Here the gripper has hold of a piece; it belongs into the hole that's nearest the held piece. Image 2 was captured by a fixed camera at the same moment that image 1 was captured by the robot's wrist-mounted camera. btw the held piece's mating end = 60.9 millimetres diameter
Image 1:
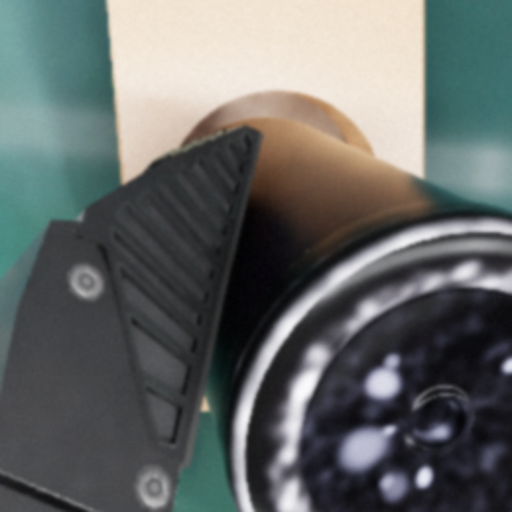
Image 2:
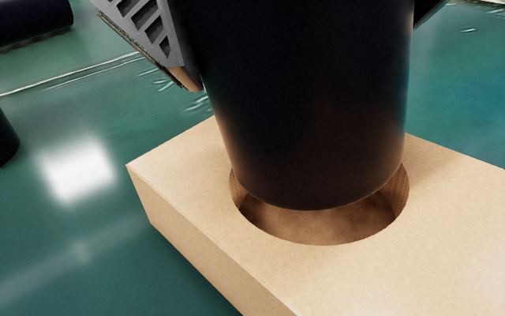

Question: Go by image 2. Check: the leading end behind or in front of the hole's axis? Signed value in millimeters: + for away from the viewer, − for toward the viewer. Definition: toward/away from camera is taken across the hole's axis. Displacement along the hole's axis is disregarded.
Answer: 8
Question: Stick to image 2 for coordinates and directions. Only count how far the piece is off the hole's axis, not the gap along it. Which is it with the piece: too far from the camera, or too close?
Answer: Too far from the camera, 8 mm.
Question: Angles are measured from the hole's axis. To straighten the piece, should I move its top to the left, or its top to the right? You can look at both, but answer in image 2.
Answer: Top to the right
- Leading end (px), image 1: [259, 225]
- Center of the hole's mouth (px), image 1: [274, 201]
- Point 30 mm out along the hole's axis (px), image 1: [300, 224]
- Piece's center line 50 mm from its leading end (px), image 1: [324, 297]
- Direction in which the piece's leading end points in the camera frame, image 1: [-0.17, -0.24, 0.95]
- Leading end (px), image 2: [313, 148]
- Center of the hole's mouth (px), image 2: [315, 173]
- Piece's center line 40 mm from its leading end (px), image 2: [298, 43]
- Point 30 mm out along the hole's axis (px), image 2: [317, 99]
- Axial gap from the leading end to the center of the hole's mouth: 5 mm
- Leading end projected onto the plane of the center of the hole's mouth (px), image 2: [313, 159]
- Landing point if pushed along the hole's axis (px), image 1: [255, 221]
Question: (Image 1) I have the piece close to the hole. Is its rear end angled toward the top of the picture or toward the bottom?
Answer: Bottom
